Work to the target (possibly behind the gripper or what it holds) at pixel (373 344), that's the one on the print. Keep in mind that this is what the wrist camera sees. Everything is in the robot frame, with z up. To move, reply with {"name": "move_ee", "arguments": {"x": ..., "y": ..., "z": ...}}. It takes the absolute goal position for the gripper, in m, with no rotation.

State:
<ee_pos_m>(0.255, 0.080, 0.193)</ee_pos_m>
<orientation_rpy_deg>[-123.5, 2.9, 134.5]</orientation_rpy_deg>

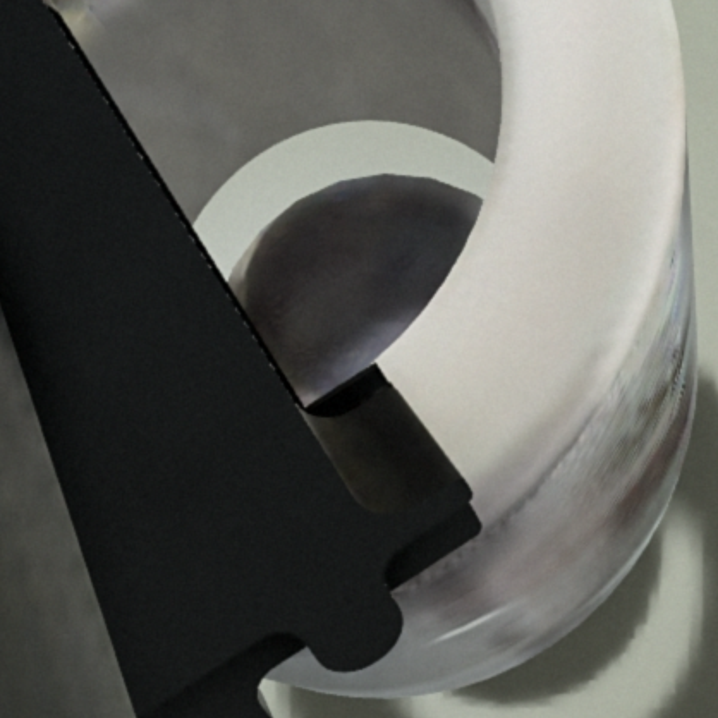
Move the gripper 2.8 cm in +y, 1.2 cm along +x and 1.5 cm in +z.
{"name": "move_ee", "arguments": {"x": 0.267, "y": 0.108, "z": 0.208}}
